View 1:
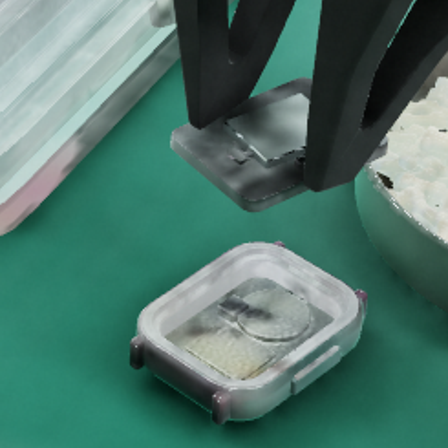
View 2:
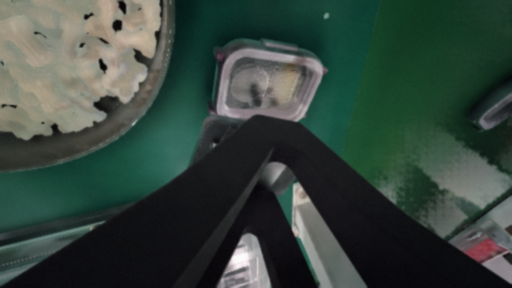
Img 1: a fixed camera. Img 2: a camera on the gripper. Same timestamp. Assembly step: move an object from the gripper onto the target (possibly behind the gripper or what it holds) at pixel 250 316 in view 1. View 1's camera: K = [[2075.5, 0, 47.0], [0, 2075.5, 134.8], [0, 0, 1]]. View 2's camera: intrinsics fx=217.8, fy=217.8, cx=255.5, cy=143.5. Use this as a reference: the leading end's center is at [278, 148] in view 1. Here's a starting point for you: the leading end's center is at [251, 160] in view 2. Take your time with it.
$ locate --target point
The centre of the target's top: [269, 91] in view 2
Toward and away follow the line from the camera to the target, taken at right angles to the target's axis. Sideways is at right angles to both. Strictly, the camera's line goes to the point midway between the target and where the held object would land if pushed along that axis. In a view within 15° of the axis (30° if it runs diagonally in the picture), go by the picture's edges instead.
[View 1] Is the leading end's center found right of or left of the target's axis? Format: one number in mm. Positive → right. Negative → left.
3.1

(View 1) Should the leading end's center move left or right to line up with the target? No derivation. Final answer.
left

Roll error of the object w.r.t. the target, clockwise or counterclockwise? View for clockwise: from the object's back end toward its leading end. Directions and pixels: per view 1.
clockwise

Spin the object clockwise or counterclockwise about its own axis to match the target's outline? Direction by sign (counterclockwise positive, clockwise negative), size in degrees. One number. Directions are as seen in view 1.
11

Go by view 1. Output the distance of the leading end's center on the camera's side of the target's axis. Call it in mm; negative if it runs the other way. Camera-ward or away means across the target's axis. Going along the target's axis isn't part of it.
-16.9

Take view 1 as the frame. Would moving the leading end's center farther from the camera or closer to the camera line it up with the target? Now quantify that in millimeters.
closer, 16.9 mm

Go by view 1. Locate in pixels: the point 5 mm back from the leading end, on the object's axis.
[280, 129]

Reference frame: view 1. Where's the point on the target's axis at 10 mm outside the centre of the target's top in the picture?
[253, 280]

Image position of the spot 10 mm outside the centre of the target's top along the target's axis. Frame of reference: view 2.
[277, 104]

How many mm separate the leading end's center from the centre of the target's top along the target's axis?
32.5 mm

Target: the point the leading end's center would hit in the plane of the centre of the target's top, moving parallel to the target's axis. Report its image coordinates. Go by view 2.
[231, 105]

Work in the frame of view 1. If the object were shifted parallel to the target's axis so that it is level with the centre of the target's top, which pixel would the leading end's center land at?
[269, 267]
